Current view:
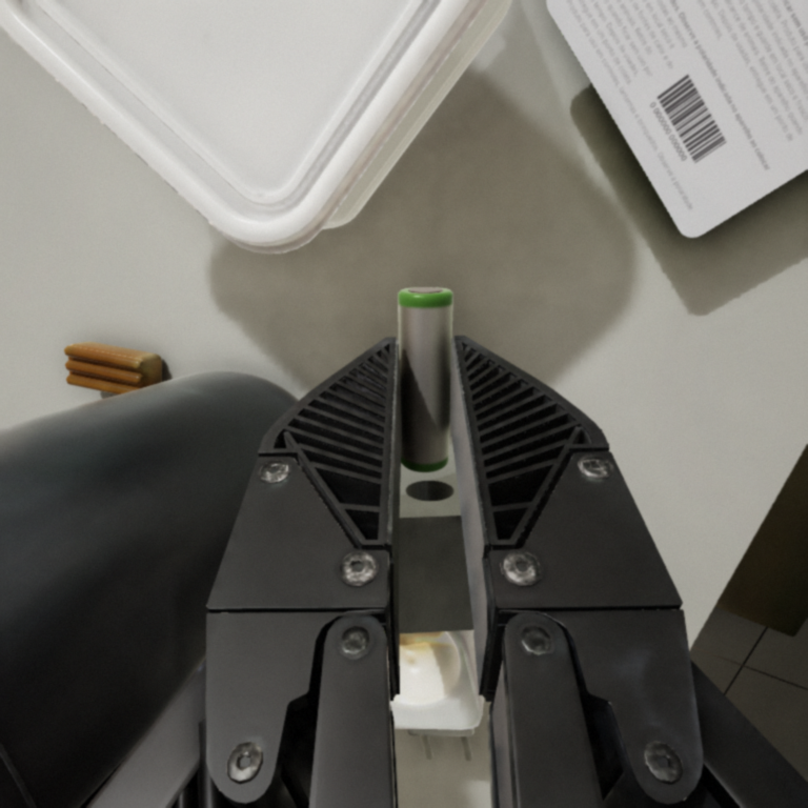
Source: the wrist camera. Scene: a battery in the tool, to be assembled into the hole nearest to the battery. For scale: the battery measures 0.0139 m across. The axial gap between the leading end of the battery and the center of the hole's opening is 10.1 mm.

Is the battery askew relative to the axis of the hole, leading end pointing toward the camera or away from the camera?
away

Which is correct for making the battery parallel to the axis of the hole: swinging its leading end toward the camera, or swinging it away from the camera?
toward

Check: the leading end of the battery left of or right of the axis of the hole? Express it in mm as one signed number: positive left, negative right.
2

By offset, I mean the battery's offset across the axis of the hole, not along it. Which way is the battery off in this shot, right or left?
It's off to the left.

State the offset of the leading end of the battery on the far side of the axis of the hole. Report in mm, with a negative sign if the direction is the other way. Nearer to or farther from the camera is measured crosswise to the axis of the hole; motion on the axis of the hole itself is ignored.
-5

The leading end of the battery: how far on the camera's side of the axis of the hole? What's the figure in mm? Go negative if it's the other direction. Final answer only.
5
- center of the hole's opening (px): (429, 490)
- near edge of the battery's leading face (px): (424, 476)
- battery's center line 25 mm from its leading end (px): (424, 384)
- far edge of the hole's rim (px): (429, 480)
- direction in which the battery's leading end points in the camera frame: [0.01, 0.93, 0.37]
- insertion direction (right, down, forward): [0.01, 0.97, 0.25]
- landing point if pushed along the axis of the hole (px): (424, 497)
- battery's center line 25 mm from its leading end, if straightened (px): (424, 381)
